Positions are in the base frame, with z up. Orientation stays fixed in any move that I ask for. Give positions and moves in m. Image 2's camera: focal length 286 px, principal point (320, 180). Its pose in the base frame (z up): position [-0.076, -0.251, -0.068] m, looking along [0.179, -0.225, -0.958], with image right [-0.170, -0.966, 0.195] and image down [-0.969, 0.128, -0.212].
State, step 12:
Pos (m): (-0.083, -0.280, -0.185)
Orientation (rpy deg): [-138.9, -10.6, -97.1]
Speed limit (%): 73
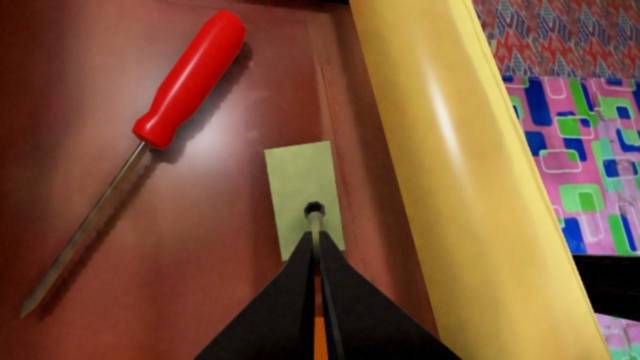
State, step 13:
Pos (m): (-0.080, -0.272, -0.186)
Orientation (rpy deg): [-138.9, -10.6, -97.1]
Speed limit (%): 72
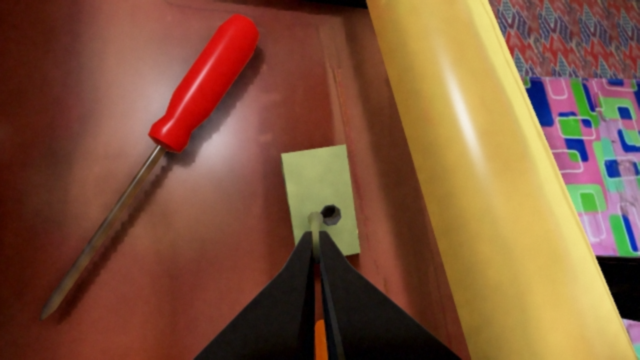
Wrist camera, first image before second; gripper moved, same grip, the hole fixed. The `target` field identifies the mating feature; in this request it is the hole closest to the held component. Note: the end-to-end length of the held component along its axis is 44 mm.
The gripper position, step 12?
(-0.083, -0.280, -0.185)
